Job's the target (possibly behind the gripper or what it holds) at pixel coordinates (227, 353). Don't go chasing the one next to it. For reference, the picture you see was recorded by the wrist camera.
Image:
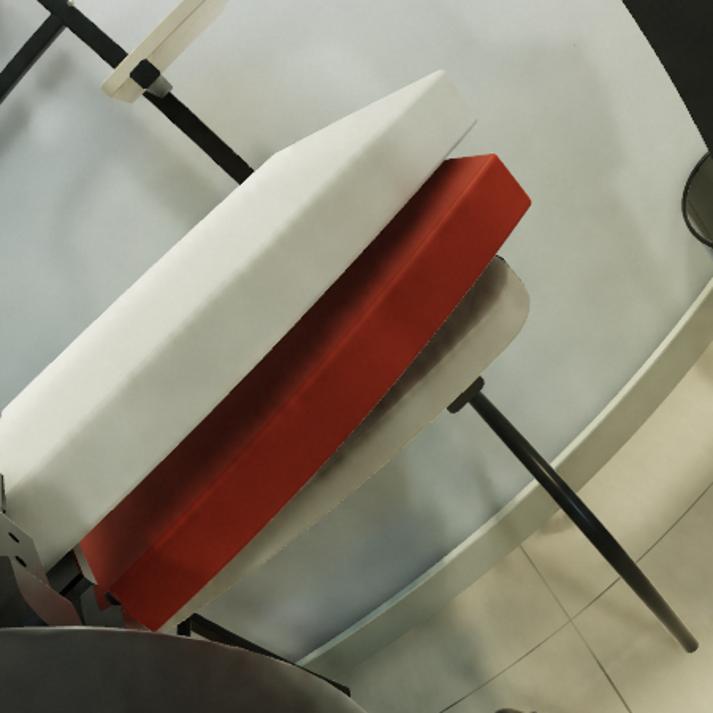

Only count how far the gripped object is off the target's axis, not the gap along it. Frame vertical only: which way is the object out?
Toward the top
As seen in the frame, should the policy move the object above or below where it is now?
Below
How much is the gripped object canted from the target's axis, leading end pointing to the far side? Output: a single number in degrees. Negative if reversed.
0
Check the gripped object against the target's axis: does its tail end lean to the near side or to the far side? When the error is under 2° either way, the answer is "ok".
ok
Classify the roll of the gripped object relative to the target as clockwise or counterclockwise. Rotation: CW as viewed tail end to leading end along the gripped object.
counterclockwise
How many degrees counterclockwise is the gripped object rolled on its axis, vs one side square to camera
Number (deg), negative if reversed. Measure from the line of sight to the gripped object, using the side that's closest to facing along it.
+11
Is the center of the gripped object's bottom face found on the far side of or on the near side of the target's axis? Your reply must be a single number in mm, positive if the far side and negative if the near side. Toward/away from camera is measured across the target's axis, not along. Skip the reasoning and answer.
-0.3
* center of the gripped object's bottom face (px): (216, 313)
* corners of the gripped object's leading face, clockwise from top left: (33, 443), (300, 184), (481, 120), (38, 583)
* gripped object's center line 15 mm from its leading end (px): (190, 285)
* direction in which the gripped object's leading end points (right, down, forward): [0.64, 0.74, 0.21]
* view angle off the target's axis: 73°
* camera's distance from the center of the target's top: 22.9 cm
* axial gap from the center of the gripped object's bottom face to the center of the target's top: 14.3 mm
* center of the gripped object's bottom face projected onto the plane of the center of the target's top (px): (242, 336)
